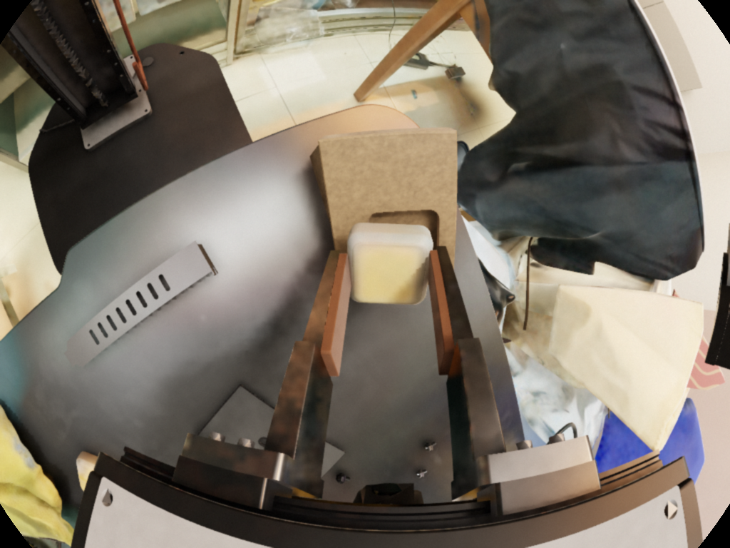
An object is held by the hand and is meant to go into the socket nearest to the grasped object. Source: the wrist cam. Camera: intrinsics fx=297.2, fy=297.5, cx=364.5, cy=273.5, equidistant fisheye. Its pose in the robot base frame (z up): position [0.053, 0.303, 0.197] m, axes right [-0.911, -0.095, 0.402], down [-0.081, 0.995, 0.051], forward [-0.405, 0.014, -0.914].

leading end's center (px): (388, 258)
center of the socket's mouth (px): (404, 243)
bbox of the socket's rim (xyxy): [366, 209, 439, 274]
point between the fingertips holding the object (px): (388, 265)
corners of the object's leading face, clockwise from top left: (349, 221), (431, 224), (422, 292), (350, 288)
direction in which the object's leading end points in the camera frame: [0.08, -0.54, 0.84]
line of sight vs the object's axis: 29.5°
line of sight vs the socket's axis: 26.9°
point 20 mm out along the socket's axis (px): (406, 263)
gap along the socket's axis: 22.5 mm
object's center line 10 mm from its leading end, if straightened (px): (388, 271)
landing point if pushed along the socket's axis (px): (389, 236)
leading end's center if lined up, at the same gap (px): (406, 266)
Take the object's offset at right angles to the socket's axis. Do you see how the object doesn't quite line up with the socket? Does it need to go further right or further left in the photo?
It needs to go further right.
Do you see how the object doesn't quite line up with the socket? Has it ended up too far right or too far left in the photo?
It's ended up too far left.
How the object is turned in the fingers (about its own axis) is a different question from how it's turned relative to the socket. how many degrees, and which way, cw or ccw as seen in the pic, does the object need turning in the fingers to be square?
5.6° ccw
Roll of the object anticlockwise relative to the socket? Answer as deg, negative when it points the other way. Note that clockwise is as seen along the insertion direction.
-6.3
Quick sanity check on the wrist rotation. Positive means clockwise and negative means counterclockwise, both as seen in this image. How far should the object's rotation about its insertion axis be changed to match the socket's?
-6.3°
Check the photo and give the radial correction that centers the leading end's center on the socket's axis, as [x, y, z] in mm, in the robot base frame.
[-8.2, 2.7, 2.1]
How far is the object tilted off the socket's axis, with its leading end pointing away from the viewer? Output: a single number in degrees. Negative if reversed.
0.3
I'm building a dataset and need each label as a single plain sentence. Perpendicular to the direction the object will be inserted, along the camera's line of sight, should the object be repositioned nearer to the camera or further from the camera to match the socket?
It should be repositioned further from the camera.
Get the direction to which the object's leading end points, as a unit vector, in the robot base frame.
[-0.37, -0.53, -0.77]
